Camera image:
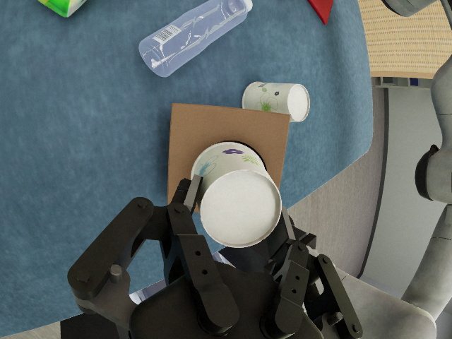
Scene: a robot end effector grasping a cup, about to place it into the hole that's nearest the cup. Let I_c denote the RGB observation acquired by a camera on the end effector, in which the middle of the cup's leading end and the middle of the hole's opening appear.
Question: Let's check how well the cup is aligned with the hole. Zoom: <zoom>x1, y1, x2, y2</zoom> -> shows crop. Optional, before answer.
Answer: <zoom>190, 100, 340, 250</zoom>
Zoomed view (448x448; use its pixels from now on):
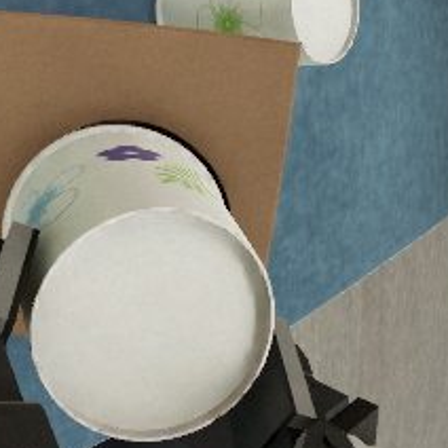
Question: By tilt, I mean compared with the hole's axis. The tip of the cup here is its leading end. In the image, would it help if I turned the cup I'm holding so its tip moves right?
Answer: Yes
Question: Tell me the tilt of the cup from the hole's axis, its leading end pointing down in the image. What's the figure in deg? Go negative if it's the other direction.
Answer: 2
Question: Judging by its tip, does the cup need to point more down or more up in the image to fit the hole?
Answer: up
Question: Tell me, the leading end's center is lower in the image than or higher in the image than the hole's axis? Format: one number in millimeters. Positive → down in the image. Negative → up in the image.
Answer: -0.2
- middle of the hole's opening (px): (123, 224)
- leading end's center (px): (115, 235)
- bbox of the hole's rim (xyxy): [21, 119, 230, 321]
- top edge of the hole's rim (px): (124, 117)
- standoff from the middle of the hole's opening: 15.1 mm
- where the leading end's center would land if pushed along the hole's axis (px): (123, 224)
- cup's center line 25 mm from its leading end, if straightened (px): (100, 258)
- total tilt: 16 degrees
